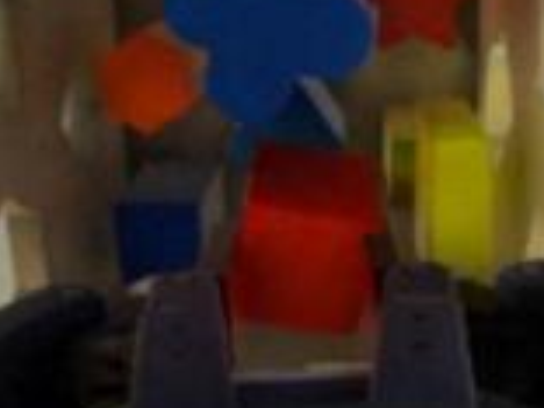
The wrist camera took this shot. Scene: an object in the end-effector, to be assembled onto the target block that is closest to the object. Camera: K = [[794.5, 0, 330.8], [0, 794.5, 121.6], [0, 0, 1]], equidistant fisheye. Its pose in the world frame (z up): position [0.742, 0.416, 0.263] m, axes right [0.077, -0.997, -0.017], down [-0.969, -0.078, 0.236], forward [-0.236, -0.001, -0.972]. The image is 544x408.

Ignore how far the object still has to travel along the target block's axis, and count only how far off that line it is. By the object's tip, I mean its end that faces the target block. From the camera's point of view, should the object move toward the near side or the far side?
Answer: Toward the near side.
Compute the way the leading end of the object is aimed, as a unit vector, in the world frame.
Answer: [0.11, 0.07, -0.99]
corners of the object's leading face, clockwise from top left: [255, 136], [375, 156], [350, 263], [237, 245]
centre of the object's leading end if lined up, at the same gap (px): [277, 183]
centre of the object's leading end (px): [304, 202]
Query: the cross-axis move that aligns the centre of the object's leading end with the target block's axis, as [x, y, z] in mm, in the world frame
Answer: [4.3, 7.0, 0.0]
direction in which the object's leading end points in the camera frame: [-0.04, -0.35, 0.94]
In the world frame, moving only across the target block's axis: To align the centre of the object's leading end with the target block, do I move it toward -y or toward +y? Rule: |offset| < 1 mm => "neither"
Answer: +y
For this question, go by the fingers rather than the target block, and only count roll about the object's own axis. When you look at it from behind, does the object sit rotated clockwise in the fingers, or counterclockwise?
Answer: clockwise
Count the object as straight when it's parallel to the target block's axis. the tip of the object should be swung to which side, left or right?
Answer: right
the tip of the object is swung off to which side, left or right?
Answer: left
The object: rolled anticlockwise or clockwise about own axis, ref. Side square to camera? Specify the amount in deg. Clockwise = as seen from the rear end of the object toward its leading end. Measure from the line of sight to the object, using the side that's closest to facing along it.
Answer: clockwise, 12 deg
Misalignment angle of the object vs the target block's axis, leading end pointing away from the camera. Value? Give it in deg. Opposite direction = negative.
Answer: -6
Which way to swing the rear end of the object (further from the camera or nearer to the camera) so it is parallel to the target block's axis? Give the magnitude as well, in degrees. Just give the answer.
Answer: nearer, 6 deg
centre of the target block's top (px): [286, 150]
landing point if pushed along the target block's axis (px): [309, 167]
